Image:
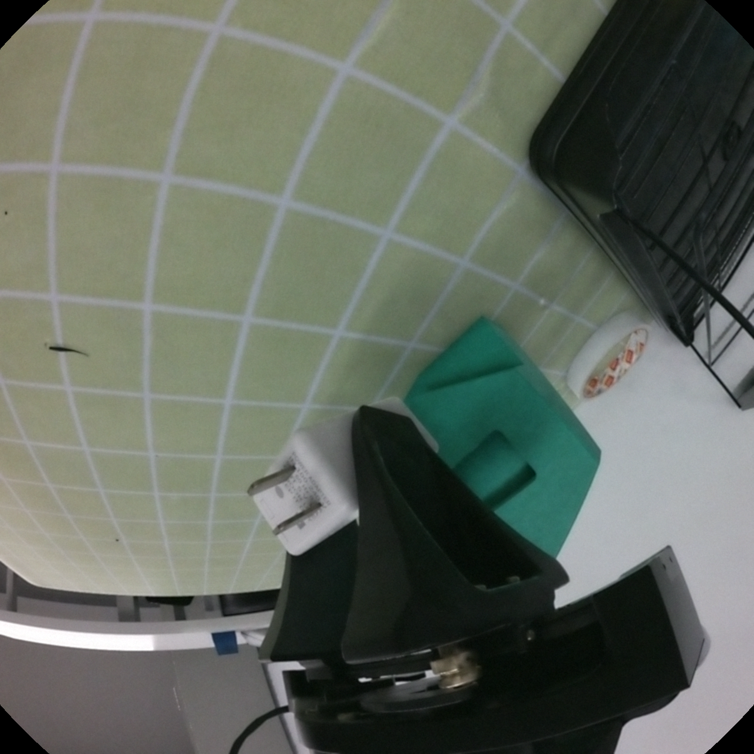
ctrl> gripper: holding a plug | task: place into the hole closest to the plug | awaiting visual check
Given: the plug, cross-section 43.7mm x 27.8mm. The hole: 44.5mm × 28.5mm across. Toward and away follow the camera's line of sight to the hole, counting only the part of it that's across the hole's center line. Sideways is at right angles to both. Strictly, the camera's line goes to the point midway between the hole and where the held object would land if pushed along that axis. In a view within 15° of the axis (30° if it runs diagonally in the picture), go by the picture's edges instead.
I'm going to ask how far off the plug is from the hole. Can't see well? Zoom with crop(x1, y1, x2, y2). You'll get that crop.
crop(150, 200, 560, 610)
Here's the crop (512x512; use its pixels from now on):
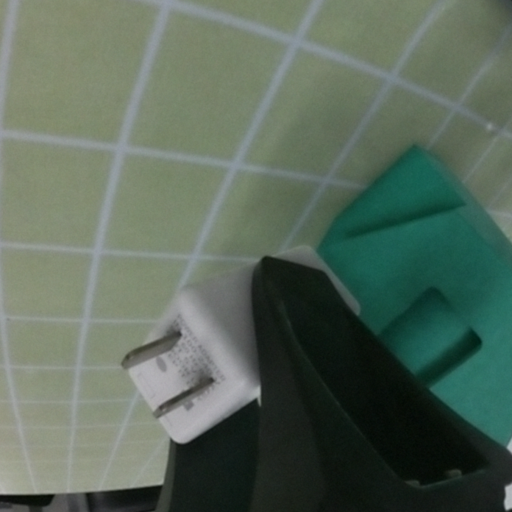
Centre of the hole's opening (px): [415, 351]
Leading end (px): [298, 312]
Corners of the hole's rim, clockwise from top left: [353, 354], [432, 282], [486, 345], [398, 409]
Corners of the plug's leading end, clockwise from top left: [310, 242], [365, 307], [288, 372], [244, 316]
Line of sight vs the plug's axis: 39°
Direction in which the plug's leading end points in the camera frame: [0.58, -0.14, 0.80]
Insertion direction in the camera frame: [0.62, -0.09, 0.78]
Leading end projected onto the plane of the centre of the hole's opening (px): [341, 293]
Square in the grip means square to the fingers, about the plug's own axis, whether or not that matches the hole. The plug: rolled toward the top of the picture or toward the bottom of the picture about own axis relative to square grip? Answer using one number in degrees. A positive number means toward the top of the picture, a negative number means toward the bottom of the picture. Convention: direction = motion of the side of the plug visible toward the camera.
-1
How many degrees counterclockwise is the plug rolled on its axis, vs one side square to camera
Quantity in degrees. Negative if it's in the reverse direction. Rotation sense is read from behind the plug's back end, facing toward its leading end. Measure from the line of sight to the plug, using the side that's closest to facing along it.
12
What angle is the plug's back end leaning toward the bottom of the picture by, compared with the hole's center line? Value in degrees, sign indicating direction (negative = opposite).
3
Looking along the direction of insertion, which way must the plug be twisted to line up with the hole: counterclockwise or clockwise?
counterclockwise
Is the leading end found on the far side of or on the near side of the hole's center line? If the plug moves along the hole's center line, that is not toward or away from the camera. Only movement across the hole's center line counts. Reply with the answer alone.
Far side
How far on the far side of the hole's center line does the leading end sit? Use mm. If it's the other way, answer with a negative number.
13
